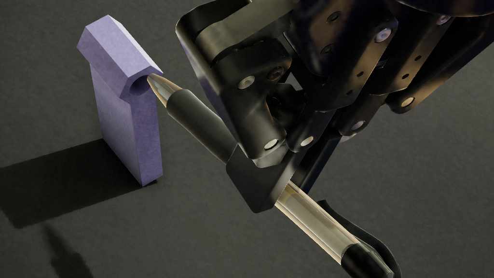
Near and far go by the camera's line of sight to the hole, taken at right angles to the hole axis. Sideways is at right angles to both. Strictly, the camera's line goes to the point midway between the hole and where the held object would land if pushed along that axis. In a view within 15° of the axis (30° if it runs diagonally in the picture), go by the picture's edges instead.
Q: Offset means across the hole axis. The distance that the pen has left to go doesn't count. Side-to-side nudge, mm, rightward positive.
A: -4.6 mm

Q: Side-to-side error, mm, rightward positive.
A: 4.6 mm

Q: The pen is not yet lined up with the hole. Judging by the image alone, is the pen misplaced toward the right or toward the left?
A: Toward the right

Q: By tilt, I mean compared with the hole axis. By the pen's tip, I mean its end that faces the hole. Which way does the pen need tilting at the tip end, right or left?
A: Right

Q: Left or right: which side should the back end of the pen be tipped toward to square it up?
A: Left

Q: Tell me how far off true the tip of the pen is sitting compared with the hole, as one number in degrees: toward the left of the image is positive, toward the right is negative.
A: 6°

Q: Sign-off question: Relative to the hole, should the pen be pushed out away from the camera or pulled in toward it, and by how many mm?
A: Out away from the camera, 1.5 mm

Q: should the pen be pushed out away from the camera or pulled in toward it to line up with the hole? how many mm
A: pushed out away from the camera, 1.5 mm

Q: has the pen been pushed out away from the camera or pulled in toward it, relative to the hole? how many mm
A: pulled in toward the camera, 1.5 mm

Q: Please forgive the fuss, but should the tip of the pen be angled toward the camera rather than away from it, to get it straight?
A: Yes

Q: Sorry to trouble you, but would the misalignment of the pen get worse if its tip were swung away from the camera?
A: Yes

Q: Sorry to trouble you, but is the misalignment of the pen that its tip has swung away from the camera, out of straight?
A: Yes
